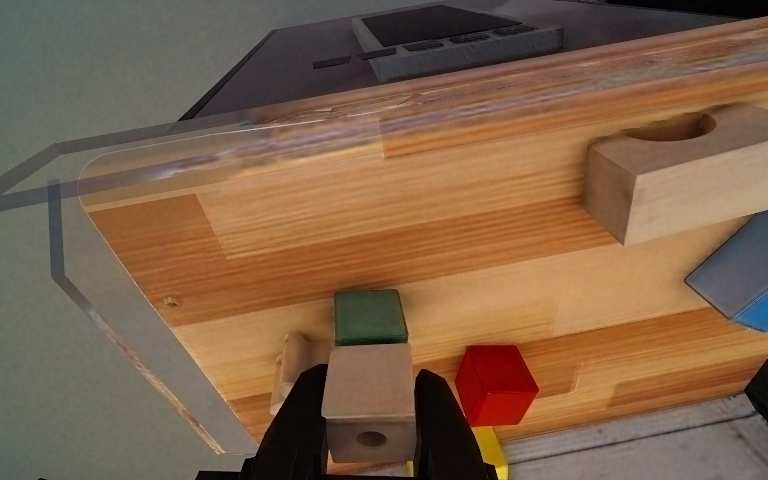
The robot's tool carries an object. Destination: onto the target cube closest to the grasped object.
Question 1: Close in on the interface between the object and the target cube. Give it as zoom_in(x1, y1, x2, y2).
zoom_in(240, 280, 440, 480)
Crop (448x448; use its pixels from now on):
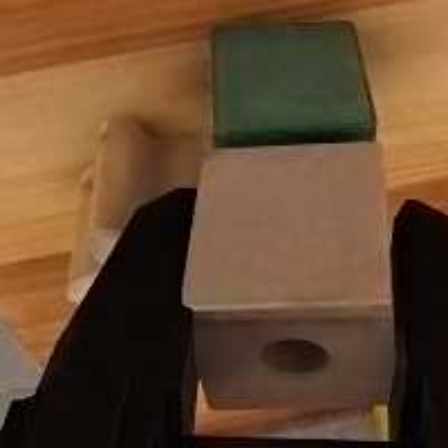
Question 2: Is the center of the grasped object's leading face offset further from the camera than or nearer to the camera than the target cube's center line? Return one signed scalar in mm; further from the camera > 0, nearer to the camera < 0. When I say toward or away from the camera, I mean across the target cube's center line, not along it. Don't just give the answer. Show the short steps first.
Leading end at (300, 197), target cube at (294, 185)
Gap along the axis ≈ 5.1 mm
Pushed straight on, it lands at (297, 173)
Its miss has a component of 11.5 px nearer to the camera
Scale that way ≈ 3.5 px/mm
Offset = 11.5 / 3.5 = 3.3 mm
Answer: -3.3
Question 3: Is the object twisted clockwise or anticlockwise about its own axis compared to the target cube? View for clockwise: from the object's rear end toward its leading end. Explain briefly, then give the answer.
Across its leading end, its midline runs from (215, 201) to (386, 193)
Matched to the target cube, that would run from (214, 193) to (385, 201)
So it's rolled about 8° anticlockwise
Answer: Anticlockwise
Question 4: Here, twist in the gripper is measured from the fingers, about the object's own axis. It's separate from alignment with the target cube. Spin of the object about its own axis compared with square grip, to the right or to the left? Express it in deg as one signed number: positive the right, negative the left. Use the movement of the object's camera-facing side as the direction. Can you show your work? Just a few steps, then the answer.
Across its leading end, its midline runs from (215, 201) to (386, 193)
Square in the fingers, that would run from (214, 194) to (385, 200)
So it's rolled about 7° to the left
Answer: -7
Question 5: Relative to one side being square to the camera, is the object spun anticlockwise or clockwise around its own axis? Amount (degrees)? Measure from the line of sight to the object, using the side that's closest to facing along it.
7° anticlockwise
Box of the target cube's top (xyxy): [213, 126, 379, 240]
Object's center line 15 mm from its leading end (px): (297, 275)
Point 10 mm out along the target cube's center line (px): (299, 233)
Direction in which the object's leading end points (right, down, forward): [0.01, -0.57, 0.82]
